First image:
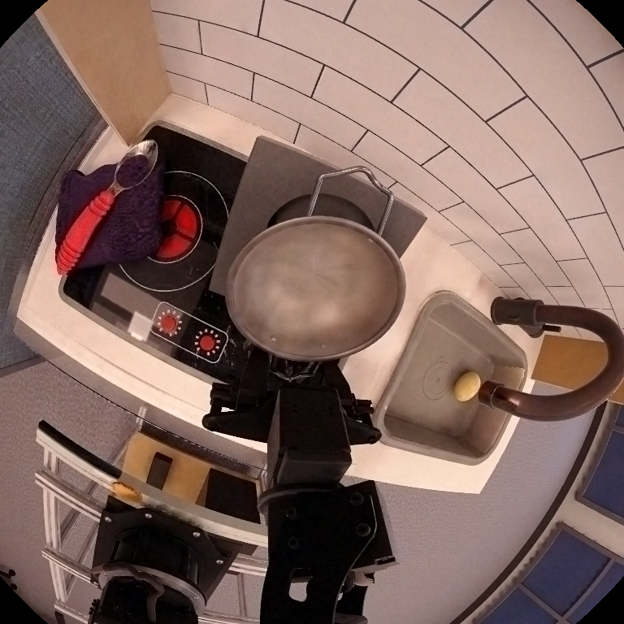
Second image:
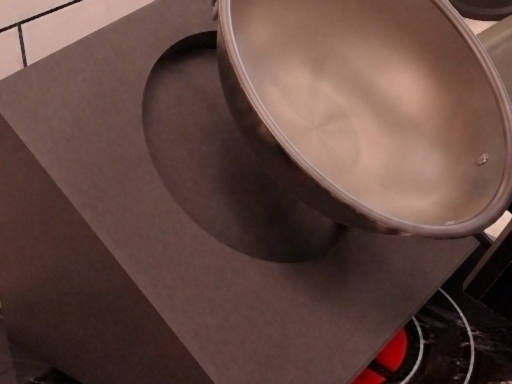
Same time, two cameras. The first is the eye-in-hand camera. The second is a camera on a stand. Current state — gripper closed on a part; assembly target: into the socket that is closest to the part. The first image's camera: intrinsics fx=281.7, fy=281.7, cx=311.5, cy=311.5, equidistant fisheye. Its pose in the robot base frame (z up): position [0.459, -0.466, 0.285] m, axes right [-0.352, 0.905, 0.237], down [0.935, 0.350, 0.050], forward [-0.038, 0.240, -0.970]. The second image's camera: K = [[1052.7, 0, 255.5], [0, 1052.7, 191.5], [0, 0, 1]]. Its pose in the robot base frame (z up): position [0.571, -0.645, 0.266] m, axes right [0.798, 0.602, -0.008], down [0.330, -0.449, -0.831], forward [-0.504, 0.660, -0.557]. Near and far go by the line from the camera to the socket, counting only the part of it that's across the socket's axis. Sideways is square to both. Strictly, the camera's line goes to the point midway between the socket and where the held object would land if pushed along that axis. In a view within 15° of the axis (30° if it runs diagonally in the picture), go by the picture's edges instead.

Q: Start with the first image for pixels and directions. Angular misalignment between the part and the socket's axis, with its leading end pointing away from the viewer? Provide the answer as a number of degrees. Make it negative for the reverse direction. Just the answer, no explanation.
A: -1
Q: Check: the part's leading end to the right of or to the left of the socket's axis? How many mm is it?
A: 2.8 mm left
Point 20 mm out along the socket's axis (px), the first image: (319, 263)
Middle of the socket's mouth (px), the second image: (260, 142)
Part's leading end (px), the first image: (314, 272)
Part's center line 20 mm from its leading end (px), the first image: (315, 291)
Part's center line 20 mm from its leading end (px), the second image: (355, 91)
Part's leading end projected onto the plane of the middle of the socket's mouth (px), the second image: (275, 161)
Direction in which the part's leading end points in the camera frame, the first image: [-0.04, -0.65, 0.76]
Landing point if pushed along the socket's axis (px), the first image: (315, 257)
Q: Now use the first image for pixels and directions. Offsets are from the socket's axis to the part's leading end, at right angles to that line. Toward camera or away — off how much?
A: 6.7 mm away from the camera.
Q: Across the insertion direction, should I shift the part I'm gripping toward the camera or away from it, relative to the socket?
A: I should shift it toward the camera.
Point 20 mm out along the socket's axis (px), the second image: (296, 109)
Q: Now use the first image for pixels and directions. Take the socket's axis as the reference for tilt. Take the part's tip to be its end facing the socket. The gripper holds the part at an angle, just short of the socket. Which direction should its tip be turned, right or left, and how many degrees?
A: Right, 5 degrees
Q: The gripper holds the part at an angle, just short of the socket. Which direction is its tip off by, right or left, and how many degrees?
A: Left, 5 degrees
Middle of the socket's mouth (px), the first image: (319, 248)
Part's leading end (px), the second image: (312, 129)
